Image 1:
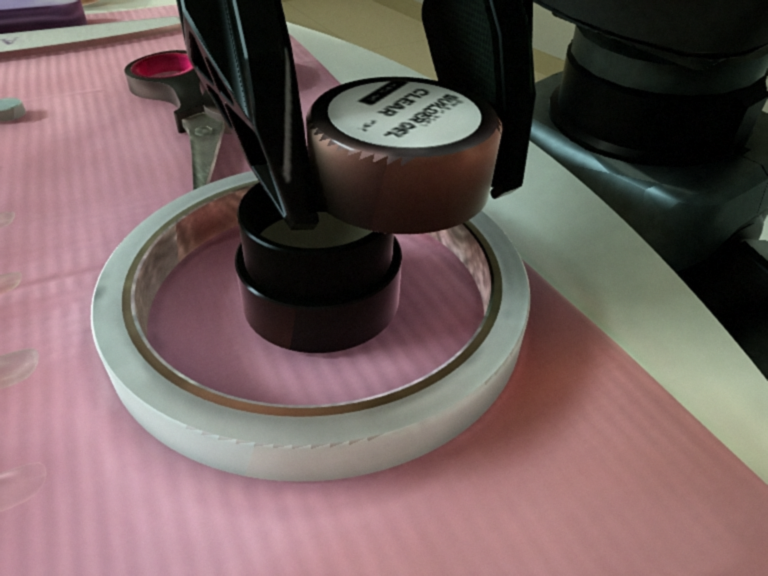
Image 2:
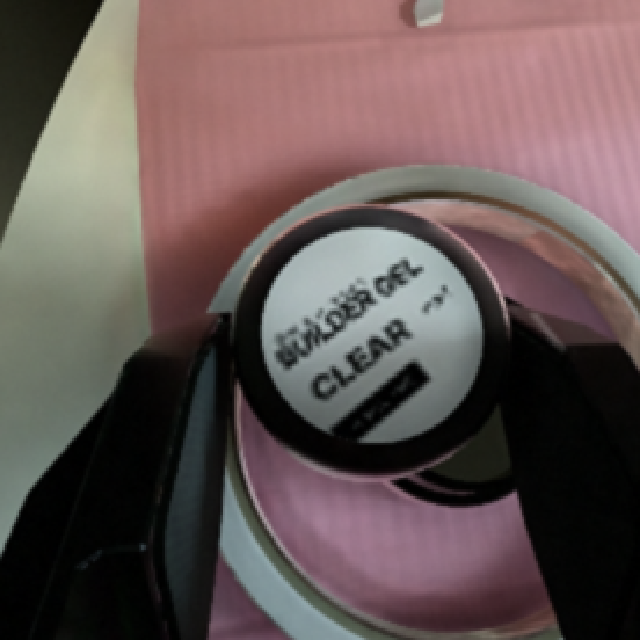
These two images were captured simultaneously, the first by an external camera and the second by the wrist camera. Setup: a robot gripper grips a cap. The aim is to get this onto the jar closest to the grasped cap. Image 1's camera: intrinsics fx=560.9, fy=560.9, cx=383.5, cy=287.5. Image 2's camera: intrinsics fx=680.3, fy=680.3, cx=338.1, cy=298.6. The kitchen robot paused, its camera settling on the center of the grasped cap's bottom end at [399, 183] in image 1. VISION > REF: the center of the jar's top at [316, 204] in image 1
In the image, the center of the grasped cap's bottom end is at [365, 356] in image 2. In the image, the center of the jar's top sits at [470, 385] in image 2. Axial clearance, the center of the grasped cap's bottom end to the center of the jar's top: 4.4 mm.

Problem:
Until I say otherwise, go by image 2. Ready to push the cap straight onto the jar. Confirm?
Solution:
Not yet. Shift the cap 0.017 m right and 0.004 m down in the image. Then guide it straight on.
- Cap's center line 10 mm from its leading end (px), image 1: [401, 138]
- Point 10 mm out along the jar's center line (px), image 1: [314, 161]
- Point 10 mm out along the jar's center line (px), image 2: [486, 373]
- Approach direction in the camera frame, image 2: [-0.04, 0.28, 0.96]
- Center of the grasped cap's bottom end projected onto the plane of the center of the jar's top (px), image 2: [363, 361]
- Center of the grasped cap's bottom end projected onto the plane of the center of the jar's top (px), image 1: [398, 201]

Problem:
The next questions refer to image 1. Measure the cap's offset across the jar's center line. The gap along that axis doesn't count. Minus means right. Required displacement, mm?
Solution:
17 mm

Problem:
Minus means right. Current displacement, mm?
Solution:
-17 mm
